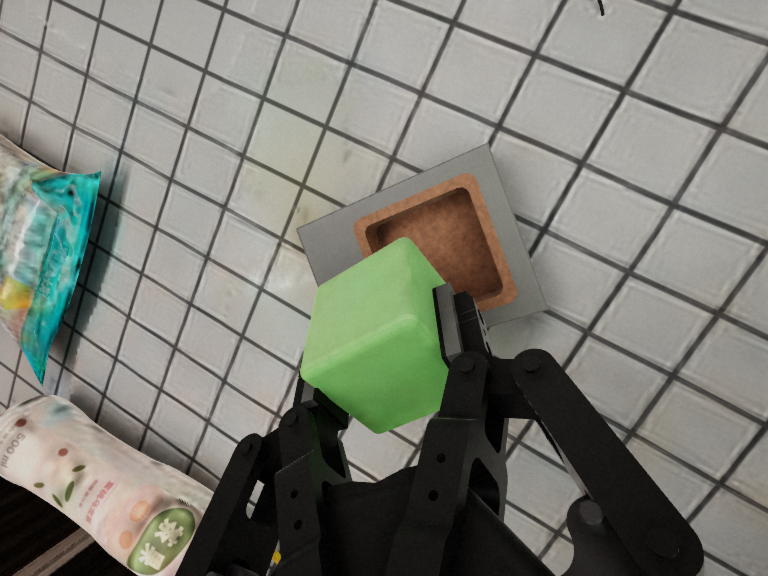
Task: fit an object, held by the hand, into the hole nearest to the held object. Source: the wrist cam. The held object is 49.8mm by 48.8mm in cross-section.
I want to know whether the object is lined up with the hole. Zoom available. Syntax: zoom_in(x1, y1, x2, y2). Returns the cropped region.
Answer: zoom_in(170, 110, 520, 460)
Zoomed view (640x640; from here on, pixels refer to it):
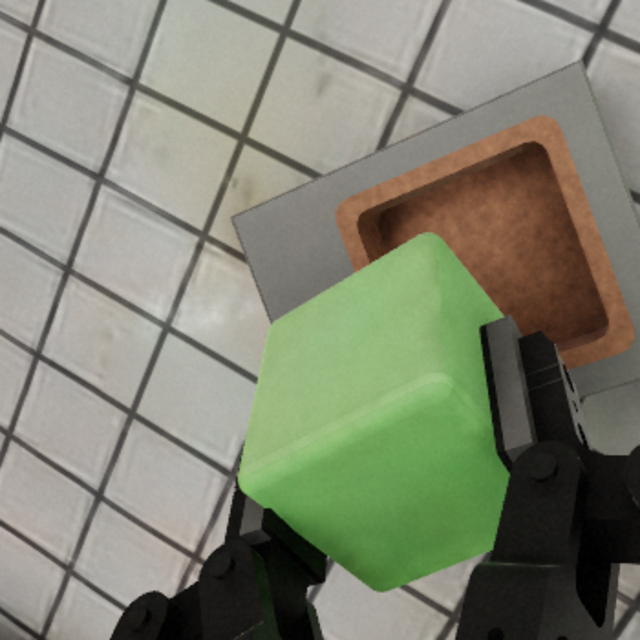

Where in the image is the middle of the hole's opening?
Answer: (478, 272)

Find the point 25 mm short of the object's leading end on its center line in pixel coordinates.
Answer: (404, 412)

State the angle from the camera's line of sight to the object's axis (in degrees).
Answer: 40

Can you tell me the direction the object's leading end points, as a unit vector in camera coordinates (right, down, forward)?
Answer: [0.01, -0.63, 0.77]

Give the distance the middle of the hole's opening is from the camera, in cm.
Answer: 20.9 cm

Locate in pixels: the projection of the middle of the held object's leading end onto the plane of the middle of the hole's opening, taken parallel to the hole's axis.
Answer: (428, 325)

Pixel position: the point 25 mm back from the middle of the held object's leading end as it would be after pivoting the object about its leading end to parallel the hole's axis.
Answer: (371, 357)

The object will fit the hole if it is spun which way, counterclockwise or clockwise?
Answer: clockwise

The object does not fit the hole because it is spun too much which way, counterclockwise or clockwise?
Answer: counterclockwise

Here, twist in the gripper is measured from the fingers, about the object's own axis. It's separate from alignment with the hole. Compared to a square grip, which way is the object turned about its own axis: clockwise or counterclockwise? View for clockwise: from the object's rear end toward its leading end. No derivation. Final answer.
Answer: Counterclockwise

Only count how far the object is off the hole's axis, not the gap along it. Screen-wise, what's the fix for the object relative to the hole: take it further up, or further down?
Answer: Take it further up on the screen.

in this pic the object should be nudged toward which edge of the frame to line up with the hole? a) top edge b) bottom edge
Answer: a

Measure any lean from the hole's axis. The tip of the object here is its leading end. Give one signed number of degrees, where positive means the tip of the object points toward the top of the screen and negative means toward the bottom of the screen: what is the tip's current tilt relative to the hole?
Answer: 31

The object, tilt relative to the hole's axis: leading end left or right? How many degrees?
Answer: 14° left

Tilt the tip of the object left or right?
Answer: Right
